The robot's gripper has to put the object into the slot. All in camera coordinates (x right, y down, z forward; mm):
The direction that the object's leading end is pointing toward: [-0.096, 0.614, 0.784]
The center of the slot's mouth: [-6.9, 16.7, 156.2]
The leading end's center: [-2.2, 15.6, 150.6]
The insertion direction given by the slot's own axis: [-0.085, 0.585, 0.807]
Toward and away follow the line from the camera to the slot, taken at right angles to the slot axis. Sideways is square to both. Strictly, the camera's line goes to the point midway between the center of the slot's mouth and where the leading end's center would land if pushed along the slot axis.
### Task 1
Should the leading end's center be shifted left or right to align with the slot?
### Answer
left
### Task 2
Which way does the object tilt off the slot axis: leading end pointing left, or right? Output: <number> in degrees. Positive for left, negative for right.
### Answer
0
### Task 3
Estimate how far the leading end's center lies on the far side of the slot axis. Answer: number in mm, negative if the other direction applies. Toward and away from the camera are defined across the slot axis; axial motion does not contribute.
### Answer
-2
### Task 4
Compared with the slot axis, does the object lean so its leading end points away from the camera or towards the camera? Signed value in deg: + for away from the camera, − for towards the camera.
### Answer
-2
